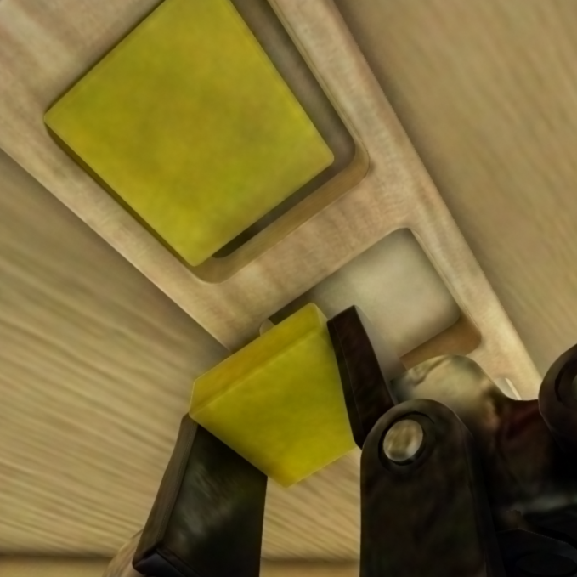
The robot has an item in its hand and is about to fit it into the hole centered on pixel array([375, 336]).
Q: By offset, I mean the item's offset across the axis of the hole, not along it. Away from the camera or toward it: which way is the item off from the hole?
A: away
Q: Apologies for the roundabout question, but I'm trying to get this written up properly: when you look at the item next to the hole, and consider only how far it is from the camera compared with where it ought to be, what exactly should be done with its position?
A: Move it closer to the camera
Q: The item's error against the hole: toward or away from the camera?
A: Away
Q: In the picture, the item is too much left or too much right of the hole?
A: Too much left
